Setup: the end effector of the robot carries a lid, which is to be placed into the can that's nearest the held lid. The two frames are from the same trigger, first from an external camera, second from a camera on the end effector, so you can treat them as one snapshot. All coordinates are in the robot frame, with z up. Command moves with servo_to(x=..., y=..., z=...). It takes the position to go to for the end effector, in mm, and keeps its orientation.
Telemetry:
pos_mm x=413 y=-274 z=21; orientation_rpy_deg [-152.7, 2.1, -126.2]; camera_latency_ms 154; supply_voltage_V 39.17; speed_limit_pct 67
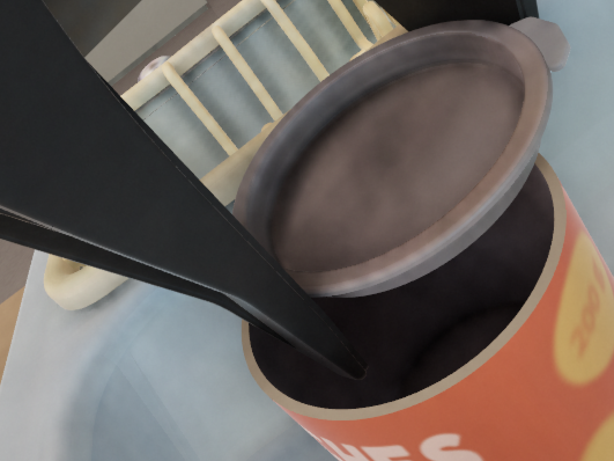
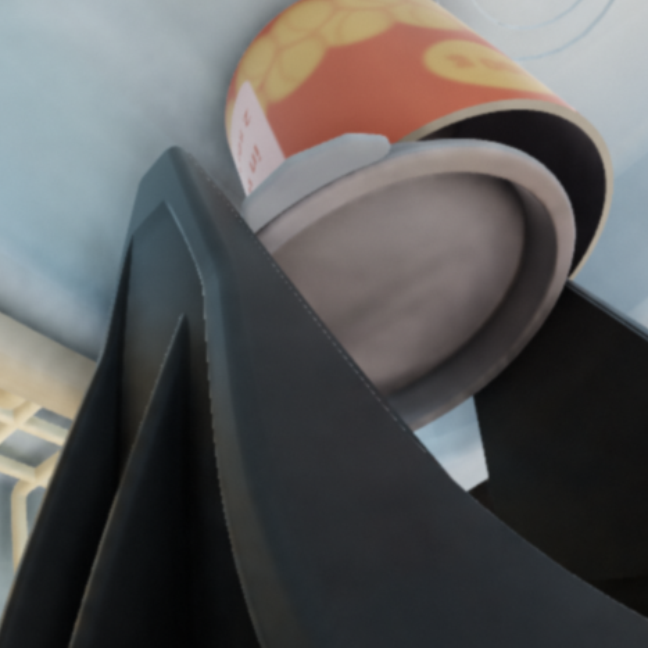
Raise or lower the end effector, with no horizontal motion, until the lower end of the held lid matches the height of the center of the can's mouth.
servo_to(x=413, y=-274, z=18)

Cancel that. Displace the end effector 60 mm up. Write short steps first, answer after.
Now at x=413 y=-274 z=21
Move by x=0 y=0 z=60
x: 413 + 0 = 413
y: -274 + 0 = -274
z: 21 + 60 = 81
=> servo_to(x=413, y=-274, z=81)
